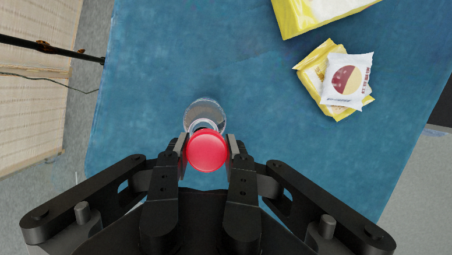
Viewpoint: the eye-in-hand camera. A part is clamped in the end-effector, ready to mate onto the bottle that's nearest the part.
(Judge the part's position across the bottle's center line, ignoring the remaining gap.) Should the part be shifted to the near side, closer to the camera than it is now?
No

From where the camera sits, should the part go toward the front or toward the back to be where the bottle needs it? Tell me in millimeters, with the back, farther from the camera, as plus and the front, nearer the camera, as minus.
+3 mm

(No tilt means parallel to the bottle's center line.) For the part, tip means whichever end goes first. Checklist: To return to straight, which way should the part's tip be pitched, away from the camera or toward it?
The tip should be pitched 6° toward the camera.

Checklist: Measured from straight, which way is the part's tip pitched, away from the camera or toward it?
The tip is pitched 6° away from the camera.

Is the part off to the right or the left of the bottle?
It's off to the right.

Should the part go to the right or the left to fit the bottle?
It should go to the left.
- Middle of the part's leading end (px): (206, 147)
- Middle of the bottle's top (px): (202, 137)
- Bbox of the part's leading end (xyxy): [187, 128, 225, 166]
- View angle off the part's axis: 13°
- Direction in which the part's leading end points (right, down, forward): [0.03, -0.06, 1.00]

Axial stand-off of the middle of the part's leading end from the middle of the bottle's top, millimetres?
Unclear at this size: probably 25 to 45 mm. A closer look would help.
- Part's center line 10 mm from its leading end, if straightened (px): (206, 151)
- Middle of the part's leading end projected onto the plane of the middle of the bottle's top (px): (207, 135)
